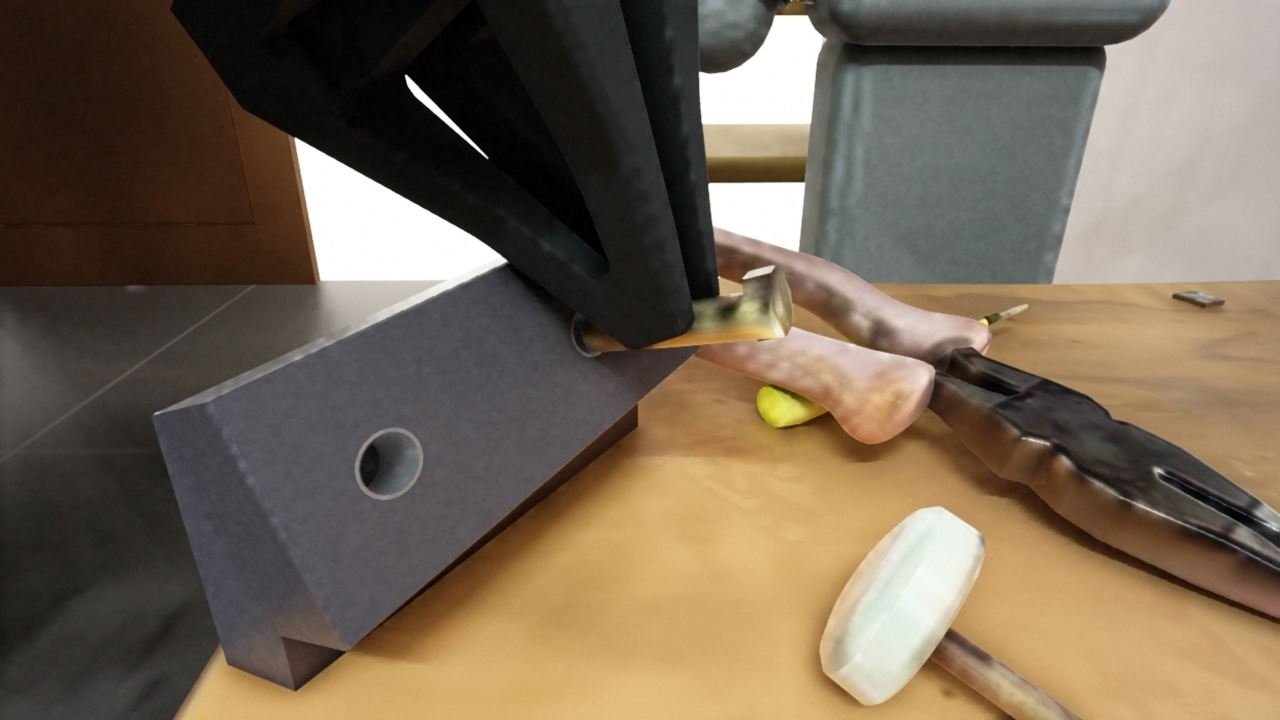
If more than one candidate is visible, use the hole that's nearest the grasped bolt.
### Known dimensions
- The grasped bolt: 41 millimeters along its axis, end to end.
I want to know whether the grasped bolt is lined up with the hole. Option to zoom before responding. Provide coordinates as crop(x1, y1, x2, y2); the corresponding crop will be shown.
crop(540, 180, 760, 400)
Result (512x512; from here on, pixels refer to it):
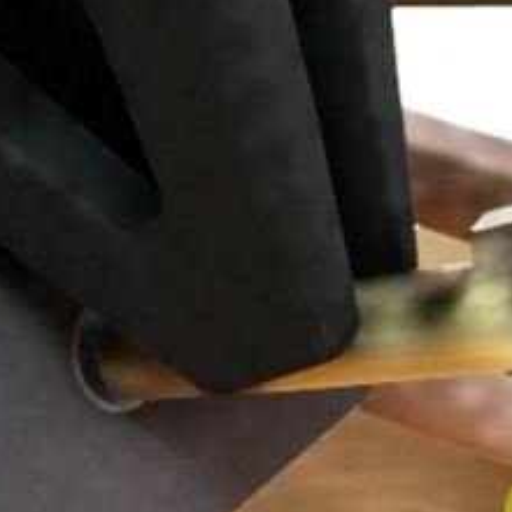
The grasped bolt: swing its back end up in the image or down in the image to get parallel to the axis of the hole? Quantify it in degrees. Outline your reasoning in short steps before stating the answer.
Leading end at (121, 354)
30 mm back along its center line: (436, 320)
If it were straight, that would be at (426, 289)
The difference has a component of 32.3 px down in the image
At about 13.91 px/mm, that's 32.3 / 13.91 = 2.3 mm
Its back end leans asin(2.3 / 30) = 4° that way, so its leading end points up in the image
Final answer: up, 4°
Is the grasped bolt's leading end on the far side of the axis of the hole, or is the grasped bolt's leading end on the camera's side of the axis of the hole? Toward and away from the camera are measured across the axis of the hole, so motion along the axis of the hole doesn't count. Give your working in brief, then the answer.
Leading end at (121, 354), hole at (117, 352)
Gap along the axis ≈ 1.0 mm
Pushed straight in, it lands at (113, 356)
Its miss has a component of 5.2 px towards the camera
Scale that way ≈ 8.06 px/mm
Offset = 5.2 / 8.06 = 0.6 mm
Final answer: camera's side
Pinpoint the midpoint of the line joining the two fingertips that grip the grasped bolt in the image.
(318, 340)
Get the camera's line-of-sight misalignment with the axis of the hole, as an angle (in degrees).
48°
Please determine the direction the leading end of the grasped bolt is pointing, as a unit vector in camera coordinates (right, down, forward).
[-0.80, 0.06, 0.60]
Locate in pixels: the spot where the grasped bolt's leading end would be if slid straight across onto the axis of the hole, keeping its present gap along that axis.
(126, 350)
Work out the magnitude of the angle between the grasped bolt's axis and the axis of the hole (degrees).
5°
